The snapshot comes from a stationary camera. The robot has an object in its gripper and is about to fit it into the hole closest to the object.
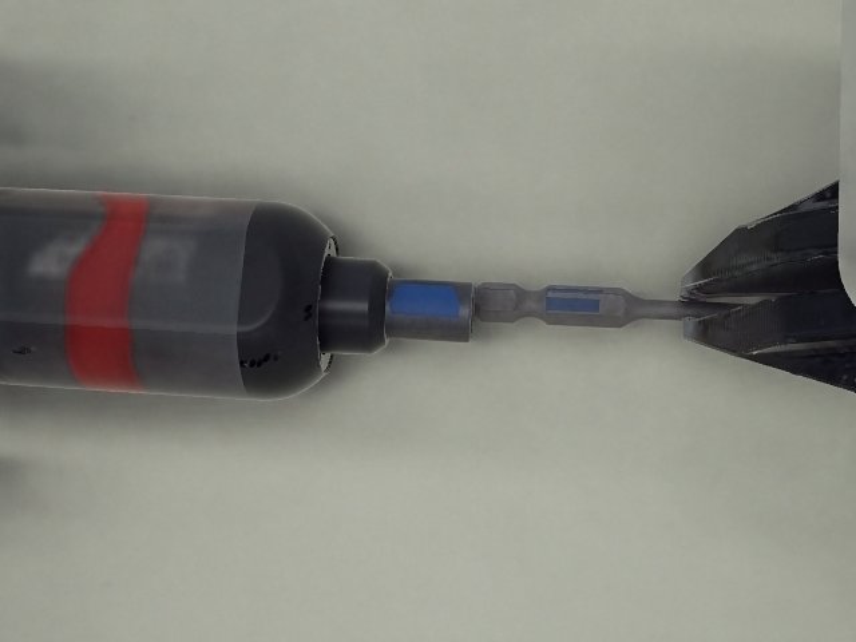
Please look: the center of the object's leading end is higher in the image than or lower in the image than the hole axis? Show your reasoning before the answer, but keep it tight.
Leading end at (476, 301), hole at (472, 312)
Gap along the axis ≈ 0.4 mm
Pushed straight in, it lands at (474, 301)
Its miss has a component of 11.0 px toward the top of the picture
Scale that way ≈ 5.78 px/mm
Offset = 11.0 / 5.78 = 1.9 mm
So: higher

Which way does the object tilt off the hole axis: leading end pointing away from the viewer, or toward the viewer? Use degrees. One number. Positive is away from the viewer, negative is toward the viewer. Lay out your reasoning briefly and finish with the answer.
If it were straight, the object would be seen about 88° from end-on
It's seen about 85° from end-on
Its tail end leans 88 - 85 = 3° toward the viewer, so its leading end points away from the viewer
So: 3
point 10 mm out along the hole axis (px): (531, 315)
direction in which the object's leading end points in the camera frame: [-0.99, -0.05, 0.13]
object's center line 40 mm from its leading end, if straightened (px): (705, 314)
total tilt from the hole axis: 4°
